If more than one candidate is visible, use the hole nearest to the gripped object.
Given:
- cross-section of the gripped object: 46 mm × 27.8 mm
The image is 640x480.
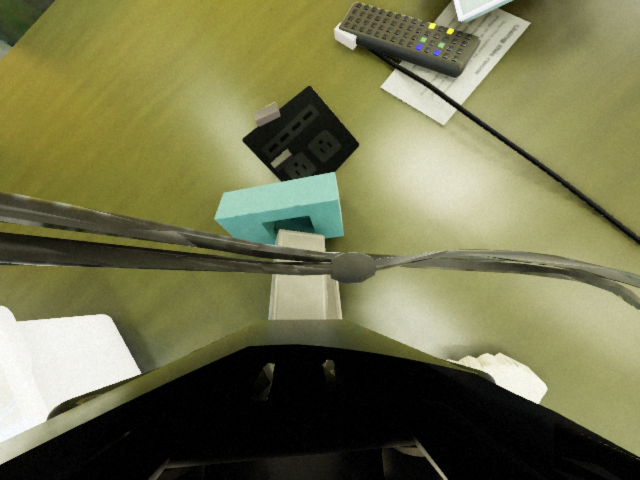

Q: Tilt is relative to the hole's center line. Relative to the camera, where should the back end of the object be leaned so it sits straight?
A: Toward the camera

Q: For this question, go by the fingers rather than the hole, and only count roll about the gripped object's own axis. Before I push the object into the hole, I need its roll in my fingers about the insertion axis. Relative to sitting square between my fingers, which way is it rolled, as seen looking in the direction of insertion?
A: Clockwise

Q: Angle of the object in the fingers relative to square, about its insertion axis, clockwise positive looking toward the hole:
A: +13°

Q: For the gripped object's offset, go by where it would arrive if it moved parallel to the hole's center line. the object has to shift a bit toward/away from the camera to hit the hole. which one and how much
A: toward, 6.4 mm

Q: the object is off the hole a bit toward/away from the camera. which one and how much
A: away, 6.4 mm

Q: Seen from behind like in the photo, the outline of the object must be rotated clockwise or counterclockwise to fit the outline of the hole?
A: counterclockwise

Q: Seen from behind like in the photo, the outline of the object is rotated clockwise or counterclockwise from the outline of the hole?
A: clockwise

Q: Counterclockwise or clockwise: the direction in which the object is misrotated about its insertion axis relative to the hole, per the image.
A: clockwise

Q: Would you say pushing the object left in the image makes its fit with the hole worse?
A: No

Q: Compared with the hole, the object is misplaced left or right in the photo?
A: Right
